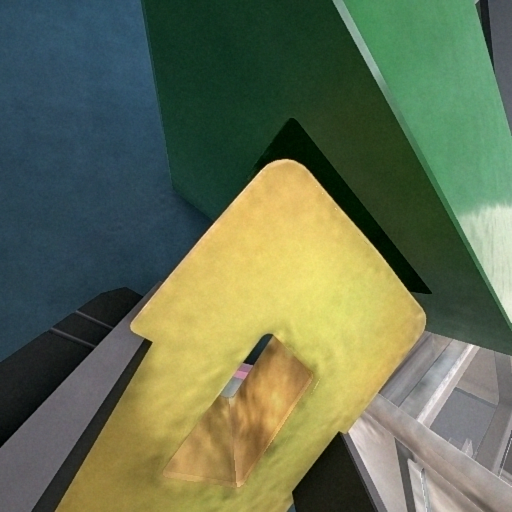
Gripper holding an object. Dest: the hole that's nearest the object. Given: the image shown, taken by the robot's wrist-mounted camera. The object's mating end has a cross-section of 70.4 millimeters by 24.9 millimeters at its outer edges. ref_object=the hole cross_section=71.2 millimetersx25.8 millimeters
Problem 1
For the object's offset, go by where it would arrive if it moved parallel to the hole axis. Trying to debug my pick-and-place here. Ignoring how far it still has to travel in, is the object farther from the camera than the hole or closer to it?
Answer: Closer

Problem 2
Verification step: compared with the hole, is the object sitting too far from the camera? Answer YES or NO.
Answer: NO

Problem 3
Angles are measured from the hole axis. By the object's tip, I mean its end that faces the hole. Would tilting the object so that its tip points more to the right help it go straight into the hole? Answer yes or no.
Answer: no

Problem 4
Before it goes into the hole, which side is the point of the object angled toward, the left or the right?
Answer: It's angled toward the right.

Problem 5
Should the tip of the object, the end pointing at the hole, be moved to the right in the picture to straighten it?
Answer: No

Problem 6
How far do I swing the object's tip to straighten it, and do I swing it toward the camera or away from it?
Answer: 10°, away from the camera

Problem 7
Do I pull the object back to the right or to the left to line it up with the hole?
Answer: left
